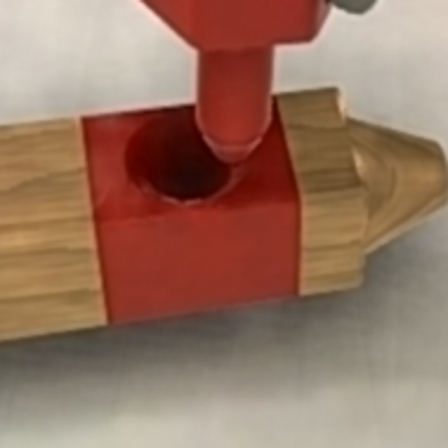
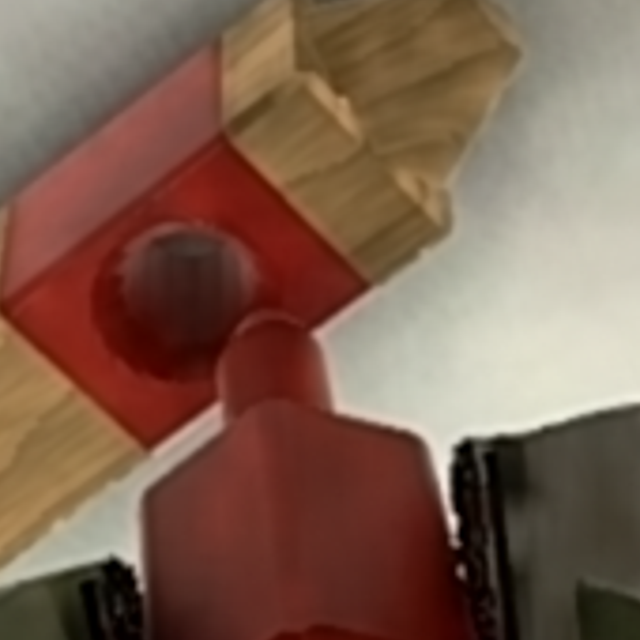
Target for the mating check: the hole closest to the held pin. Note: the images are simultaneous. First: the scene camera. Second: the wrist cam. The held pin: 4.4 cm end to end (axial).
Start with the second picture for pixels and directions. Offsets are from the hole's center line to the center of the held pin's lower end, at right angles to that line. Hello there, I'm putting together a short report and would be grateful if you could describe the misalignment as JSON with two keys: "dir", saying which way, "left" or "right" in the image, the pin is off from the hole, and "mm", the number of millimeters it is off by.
{"dir": "right", "mm": 5}
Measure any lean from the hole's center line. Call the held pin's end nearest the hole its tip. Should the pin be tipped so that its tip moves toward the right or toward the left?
Its tip should move toward the right.
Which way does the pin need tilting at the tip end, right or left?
Right
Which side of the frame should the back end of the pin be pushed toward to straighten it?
Left
